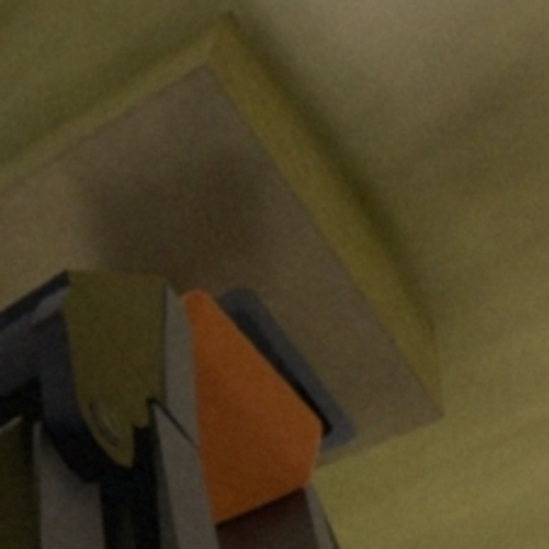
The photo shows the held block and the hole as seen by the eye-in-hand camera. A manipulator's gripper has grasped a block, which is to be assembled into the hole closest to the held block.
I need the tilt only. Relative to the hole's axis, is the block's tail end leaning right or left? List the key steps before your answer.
Leading end at (192, 396)
10 mm back along its center line: (176, 436)
If it were straight, that would be at (182, 438)
The difference has a component of 6.6 px left
At about 6.66 px/mm, that's 6.6 / 6.66 = 1.0 mm
Its tail end leans asin(1.0 / 10) = 6° that way, so its leading end points right
So: left

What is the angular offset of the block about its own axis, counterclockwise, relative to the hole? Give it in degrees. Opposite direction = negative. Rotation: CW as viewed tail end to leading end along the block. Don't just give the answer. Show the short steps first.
Across its leading end, its midline runs from (128, 327) to (253, 459)
Matched to the hole, that would run from (137, 322) to (244, 463)
So it's rolled about 7° counterclockwise
So: 7

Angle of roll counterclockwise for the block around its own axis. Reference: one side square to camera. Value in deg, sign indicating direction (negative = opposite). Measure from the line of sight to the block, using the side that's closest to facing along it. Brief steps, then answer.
Across its leading end, its midline runs from (128, 327) to (253, 459)
Square to the camera, that would run from (103, 359) to (282, 432)
So it's rolled about 31° clockwise
So: -31

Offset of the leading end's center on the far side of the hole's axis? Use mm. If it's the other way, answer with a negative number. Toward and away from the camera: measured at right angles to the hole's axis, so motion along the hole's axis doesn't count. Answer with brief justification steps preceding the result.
Leading end at (192, 396), hole at (216, 404)
Gap along the axis ≈ 20.2 mm
Pushed straight in, it lands at (210, 323)
Its miss has a component of 77.5 px toward the camera
Scale that way ≈ 4.24 px/mm
Offset = 77.5 / 4.24 = 18.3 mm
So: -18.3
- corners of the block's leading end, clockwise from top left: (64, 368), (201, 280), (327, 423), (186, 491)
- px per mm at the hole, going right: 5.3
